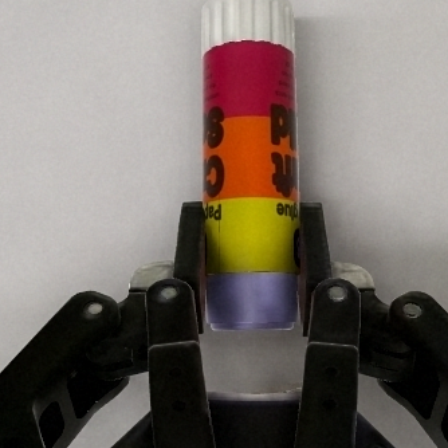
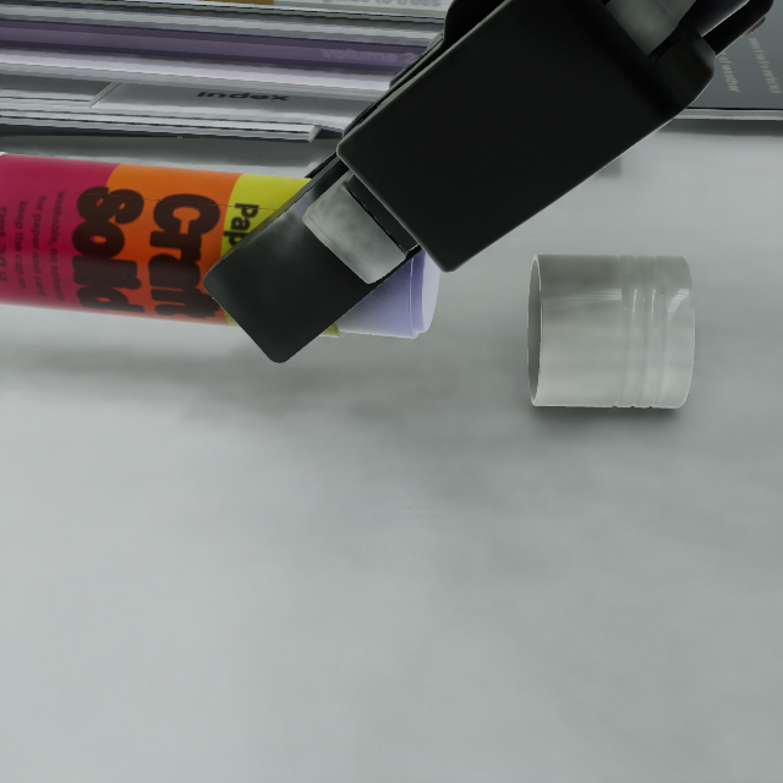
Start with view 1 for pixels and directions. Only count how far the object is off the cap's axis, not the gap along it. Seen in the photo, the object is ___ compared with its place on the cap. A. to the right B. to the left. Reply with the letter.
B

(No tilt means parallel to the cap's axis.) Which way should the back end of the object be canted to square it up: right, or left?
It should be canted left.

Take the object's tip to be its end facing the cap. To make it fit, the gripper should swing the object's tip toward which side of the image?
Right

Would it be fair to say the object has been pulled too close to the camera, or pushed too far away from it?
pulled

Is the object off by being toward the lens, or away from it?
Toward the lens, 13.7 mm.

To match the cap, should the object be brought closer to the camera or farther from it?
Farther
